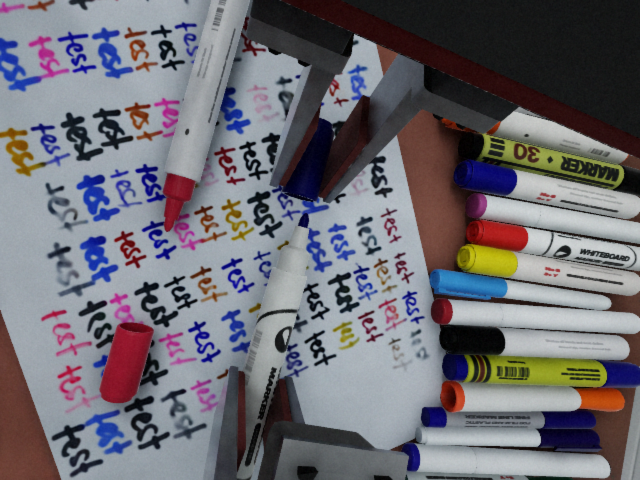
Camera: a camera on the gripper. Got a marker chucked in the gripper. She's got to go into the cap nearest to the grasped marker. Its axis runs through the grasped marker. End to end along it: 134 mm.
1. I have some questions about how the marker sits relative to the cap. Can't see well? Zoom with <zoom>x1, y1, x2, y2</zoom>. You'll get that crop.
<zoom>250, 180, 360, 290</zoom>
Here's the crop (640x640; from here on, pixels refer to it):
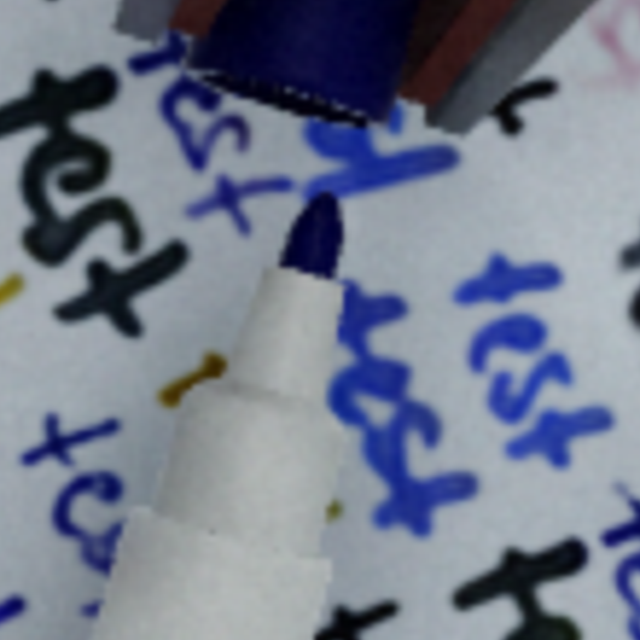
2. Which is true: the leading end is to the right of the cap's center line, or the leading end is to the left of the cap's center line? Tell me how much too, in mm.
Right, 5 mm
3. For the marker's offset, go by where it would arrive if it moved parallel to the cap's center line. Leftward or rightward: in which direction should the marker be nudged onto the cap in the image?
Leftward
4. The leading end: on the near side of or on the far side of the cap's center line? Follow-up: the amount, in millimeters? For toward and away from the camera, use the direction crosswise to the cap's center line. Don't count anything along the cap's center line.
Can't tell exactly from this view: probably between 16 mm to the near side and 1 mm to the far side. A closer look or another angle would help.
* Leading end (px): (329, 189)
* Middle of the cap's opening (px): (284, 100)
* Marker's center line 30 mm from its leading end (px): (220, 574)
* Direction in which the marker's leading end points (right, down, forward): [0.27, -0.96, 0.05]
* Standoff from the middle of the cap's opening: 6 mm
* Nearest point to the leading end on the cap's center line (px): (264, 173)
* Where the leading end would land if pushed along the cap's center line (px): (349, 116)
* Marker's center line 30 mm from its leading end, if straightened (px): (225, 574)
